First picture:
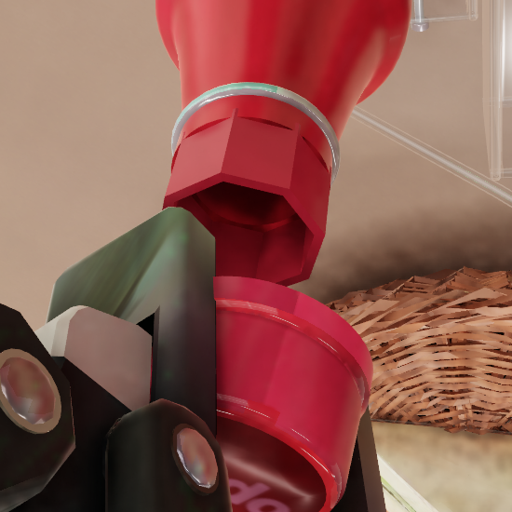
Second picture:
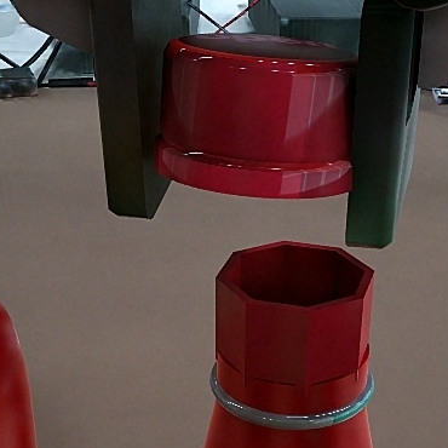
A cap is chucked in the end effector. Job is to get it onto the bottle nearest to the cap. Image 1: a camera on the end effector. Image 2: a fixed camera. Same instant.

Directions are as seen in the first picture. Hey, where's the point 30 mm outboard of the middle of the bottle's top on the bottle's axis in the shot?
[202, 421]

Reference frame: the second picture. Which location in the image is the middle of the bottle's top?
[295, 273]

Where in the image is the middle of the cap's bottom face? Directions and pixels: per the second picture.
[255, 171]

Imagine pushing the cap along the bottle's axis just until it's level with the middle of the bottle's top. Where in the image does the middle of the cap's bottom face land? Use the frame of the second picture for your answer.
[253, 274]

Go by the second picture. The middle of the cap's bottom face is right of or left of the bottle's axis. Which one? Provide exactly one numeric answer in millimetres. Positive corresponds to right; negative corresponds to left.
-6

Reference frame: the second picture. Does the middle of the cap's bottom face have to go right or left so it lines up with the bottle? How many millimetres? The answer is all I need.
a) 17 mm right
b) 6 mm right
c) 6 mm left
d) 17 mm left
b

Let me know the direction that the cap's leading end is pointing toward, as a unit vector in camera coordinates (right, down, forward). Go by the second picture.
[-0.08, 0.92, 0.39]

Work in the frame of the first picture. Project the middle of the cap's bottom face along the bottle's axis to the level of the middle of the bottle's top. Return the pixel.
[275, 261]

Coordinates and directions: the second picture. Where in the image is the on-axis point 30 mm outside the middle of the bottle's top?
[304, 75]

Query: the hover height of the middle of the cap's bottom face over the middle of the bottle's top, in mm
16

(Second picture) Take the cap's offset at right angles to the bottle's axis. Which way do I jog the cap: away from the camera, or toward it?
away

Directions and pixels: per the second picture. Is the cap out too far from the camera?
No

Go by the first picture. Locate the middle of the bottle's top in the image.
[239, 239]

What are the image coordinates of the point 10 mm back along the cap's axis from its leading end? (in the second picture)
[262, 100]

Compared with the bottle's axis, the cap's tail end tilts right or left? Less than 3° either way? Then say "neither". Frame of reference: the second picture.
right

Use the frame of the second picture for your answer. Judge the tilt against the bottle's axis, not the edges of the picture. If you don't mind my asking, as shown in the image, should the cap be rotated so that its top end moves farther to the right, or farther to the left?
Its top end should move 4.0° farther to the left.

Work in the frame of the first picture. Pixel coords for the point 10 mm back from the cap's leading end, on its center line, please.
[239, 418]

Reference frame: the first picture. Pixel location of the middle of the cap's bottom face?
[261, 352]

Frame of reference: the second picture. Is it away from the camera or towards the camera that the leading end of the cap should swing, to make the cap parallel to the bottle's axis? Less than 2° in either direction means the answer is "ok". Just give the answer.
away

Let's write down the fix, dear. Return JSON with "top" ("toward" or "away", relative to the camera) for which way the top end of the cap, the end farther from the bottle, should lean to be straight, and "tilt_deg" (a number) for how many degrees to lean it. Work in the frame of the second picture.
{"top": "toward", "tilt_deg": 7.8}
